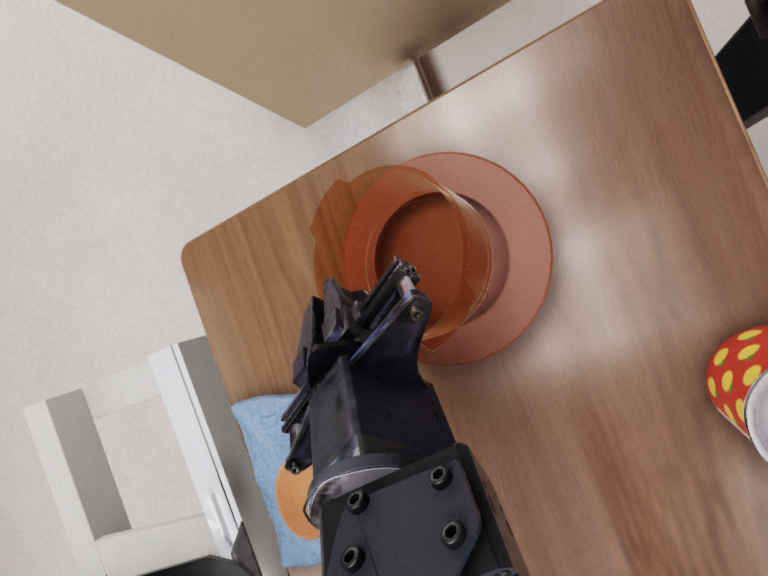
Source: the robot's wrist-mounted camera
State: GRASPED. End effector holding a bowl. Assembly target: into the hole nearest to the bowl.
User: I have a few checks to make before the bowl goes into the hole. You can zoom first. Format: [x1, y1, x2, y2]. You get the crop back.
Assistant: [360, 150, 600, 390]
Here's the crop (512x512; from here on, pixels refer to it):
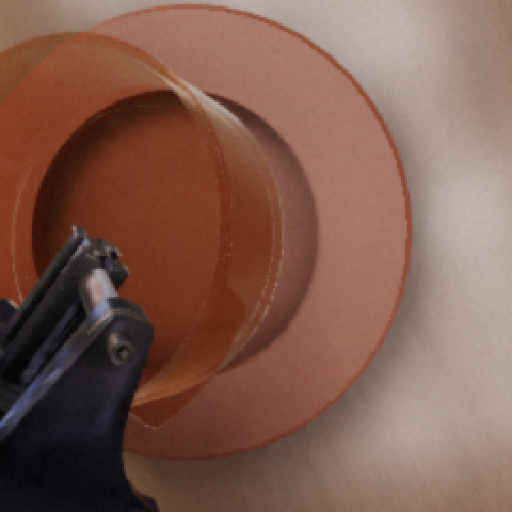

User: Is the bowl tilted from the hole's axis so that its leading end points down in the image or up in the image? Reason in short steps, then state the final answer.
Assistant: Leading end at x=133, y=241
30 mm back along its center line: x=69, y=233
If it were straight, that would be at x=95, y=245
The difference has a component of 11.7 px up in the image
At about 4.51 px/mm, that's 11.7 / 4.51 = 2.6 mm
Its back end leans asin(2.6 / 30) = 5° that way, so its leading end points down in the image
Final answer: down

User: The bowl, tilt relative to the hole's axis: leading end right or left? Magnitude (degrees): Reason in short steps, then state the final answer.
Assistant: Leading end at x=133, y=241
30 mm back along its center line: x=69, y=233
If it were straight, that would be at x=95, y=245
The difference has a component of 27.8 px left
At about 4.24 px/mm, that's 27.8 / 4.24 = 6.6 mm
Its back end leans asin(6.6 / 30) = 13° that way, so its leading end points right
Final answer: right, 13°

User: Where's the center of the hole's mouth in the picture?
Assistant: x=166, y=237

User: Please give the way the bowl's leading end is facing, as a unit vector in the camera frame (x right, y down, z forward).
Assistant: [0.56, 0.01, 0.83]

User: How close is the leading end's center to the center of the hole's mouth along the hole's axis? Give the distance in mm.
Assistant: Hard to tell from nearly end-on: about 23 to 49 mm. A side view would settle it.

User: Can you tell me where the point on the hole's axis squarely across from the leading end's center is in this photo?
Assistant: x=135, y=240

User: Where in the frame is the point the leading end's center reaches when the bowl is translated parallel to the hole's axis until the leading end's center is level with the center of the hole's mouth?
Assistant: x=164, y=238
